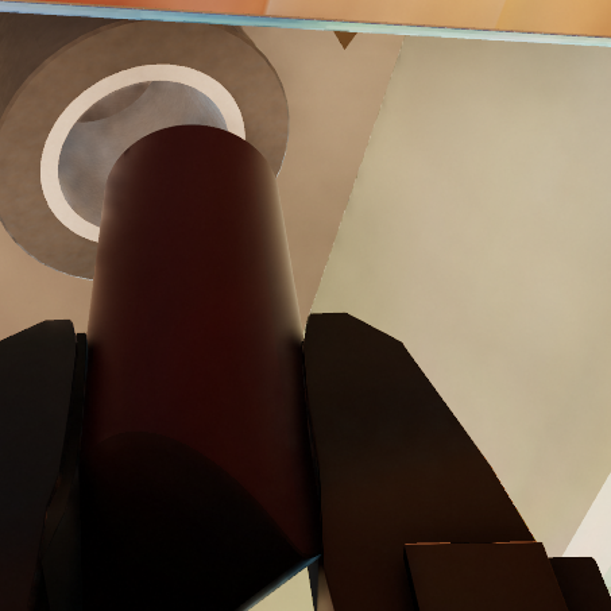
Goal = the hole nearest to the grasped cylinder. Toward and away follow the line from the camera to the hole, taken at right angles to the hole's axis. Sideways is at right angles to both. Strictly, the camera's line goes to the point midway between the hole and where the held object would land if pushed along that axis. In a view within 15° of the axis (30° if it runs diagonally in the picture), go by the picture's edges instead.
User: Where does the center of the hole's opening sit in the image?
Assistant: [145, 159]
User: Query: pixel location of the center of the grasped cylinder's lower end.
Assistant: [191, 199]
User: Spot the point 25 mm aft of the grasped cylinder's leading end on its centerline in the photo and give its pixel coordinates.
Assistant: [193, 297]
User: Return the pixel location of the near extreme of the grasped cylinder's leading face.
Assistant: [157, 128]
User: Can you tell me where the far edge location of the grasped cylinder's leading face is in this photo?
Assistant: [222, 266]
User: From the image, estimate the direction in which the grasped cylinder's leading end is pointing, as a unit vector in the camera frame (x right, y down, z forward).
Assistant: [0.05, -0.46, 0.89]
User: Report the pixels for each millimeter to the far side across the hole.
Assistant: 4.7
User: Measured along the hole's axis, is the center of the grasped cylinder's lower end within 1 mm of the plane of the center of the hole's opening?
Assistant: no
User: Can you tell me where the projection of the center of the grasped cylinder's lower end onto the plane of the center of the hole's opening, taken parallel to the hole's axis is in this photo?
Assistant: [155, 138]
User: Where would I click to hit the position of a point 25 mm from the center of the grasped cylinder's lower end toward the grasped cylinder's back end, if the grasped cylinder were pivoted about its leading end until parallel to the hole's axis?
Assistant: [251, 304]
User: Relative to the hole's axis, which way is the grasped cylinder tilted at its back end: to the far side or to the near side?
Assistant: near side
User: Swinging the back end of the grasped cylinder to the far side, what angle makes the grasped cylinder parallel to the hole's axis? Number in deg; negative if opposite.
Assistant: 12
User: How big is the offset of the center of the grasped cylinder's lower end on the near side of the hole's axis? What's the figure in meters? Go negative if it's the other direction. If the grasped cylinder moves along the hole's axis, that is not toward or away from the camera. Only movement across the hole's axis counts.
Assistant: 0.0028
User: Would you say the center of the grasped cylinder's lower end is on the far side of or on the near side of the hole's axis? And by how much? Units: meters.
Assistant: 0.0028 m to the near side
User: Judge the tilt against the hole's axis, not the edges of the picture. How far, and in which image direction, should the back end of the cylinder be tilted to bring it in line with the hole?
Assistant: 15° to the right
